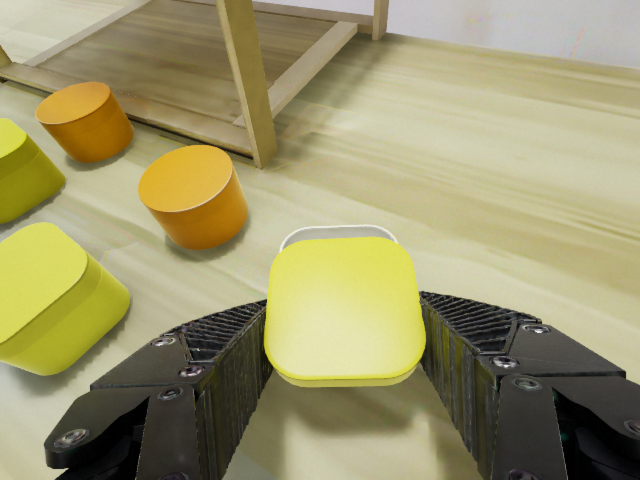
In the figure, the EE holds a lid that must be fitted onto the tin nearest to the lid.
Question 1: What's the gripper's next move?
Shift the lid 0.017 m away from the camera. Then push it straight on.
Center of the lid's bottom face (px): [342, 311]
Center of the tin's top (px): [338, 274]
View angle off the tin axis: 31 degrees
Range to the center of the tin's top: 14.6 cm
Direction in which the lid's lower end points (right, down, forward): [0.09, 0.57, 0.82]
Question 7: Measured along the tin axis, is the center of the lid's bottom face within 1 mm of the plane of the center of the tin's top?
Yes
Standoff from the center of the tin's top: 0.001 m
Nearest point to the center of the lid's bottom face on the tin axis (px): [338, 273]
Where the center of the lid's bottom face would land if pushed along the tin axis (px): [343, 312]
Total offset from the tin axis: 0.017 m
